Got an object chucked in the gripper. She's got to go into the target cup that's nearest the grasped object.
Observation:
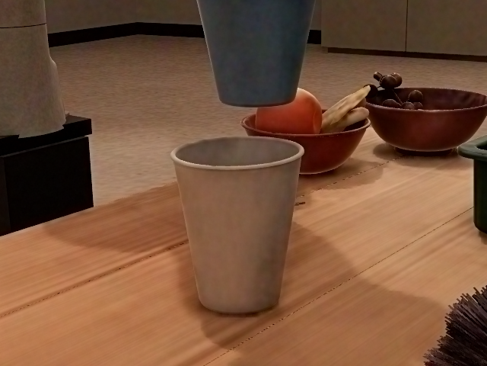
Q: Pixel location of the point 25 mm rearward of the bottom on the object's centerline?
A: (256, 64)
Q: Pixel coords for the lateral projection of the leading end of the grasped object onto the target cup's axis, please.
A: (236, 101)
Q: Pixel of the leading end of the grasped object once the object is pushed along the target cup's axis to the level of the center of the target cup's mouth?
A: (257, 150)
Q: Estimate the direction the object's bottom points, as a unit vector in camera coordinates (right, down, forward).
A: [0.02, 0.96, 0.27]
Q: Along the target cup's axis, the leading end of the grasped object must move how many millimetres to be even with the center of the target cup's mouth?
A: 34 mm
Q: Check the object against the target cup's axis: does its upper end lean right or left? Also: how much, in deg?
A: 0.1° right
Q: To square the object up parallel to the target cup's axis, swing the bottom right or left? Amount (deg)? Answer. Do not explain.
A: 0.1° right
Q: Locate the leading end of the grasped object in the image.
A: (257, 101)
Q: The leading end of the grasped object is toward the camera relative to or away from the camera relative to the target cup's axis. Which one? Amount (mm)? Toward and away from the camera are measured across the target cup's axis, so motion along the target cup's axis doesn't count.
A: Can't tell exactly from this view: somewhere between 3 mm toward and 10 mm away. A closer look or another angle would help.
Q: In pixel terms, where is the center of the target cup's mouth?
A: (237, 150)
